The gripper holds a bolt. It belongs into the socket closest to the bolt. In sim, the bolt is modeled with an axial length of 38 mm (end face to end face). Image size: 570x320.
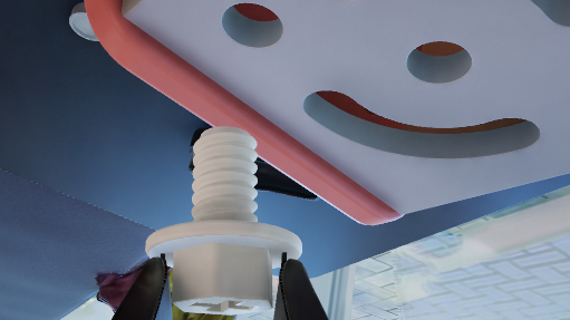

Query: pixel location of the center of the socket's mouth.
[252, 26]
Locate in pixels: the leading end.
[227, 136]
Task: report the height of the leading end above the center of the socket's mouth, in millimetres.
33 mm
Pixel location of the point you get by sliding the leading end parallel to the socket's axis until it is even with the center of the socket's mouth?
[253, 27]
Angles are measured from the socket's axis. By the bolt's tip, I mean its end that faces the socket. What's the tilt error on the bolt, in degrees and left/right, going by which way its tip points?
12° left
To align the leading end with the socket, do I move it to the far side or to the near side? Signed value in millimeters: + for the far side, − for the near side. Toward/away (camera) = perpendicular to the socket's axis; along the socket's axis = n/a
0
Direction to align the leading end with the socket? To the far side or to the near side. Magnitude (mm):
0 mm
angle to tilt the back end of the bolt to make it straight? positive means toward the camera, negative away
+6°
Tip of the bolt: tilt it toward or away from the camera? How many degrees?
Away, 6°
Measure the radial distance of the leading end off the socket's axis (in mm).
0 mm
